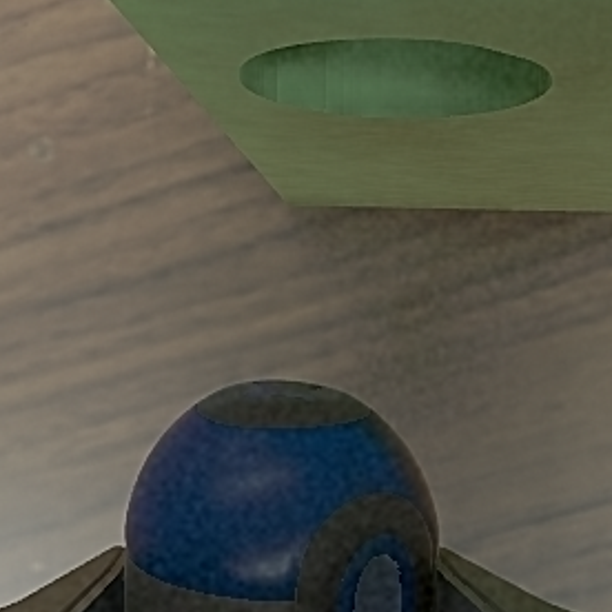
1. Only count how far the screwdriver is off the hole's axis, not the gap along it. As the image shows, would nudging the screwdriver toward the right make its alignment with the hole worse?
No

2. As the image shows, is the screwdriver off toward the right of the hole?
No

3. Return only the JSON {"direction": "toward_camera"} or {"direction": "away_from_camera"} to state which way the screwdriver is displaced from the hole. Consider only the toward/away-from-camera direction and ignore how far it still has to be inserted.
{"direction": "away_from_camera"}

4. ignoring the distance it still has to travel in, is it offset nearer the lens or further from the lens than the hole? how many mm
further from the lens, 3.6 mm

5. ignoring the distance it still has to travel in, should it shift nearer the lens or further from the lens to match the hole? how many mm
nearer the lens, 3.6 mm

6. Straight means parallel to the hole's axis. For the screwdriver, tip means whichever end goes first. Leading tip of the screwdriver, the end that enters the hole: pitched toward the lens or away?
Toward the lens

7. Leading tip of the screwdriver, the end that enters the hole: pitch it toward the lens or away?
Away
